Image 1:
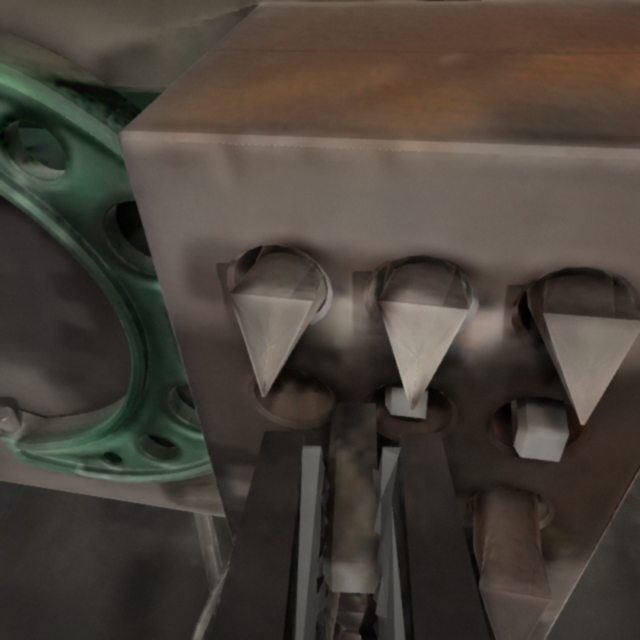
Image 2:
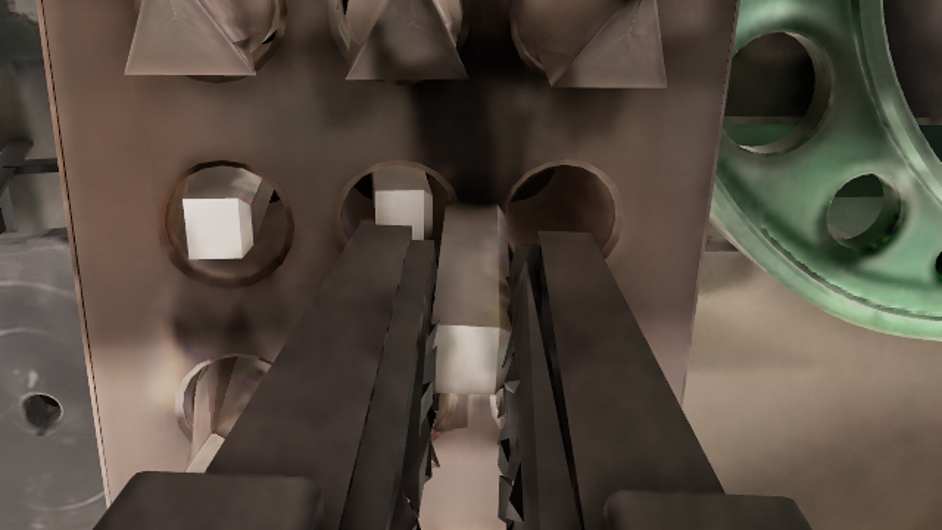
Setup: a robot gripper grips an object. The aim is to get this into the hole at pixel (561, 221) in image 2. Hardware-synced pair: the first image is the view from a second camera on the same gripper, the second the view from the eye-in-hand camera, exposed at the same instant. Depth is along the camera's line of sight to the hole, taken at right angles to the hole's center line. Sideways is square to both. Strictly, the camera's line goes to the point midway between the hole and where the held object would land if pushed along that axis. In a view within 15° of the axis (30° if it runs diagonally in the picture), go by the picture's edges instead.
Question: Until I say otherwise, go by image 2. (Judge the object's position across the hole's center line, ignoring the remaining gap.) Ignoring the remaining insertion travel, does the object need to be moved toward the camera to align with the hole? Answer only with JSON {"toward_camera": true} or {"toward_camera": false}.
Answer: {"toward_camera": false}
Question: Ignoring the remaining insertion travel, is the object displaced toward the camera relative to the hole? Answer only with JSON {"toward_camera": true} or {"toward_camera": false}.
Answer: {"toward_camera": true}
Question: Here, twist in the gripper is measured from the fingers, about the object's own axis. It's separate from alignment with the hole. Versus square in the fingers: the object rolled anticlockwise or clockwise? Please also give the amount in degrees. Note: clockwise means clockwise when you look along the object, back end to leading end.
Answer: Clockwise, 1°
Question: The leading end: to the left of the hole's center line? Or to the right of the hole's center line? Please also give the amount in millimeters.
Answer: Left, 8 mm
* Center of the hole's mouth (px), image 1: [291, 399]
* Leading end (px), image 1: [353, 418]
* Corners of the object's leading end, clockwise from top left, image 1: [331, 402], [375, 403], [374, 434], [332, 433]
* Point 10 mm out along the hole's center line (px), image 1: [274, 456]
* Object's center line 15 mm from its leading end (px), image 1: [352, 509]
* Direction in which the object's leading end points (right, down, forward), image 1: [0.06, -0.57, 0.82]
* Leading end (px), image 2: [475, 230]
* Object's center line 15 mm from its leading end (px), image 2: [472, 304]
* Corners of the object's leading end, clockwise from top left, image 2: [446, 200], [507, 203], [503, 258], [444, 255]
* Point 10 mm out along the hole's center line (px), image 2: [586, 253]
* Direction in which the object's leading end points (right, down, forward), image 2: [0.02, -0.45, 0.89]
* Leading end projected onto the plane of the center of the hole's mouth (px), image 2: [472, 223]
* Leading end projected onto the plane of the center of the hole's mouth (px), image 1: [355, 407]
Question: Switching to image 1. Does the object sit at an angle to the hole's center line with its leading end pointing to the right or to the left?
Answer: Left
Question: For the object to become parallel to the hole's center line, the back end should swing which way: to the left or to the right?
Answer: Left
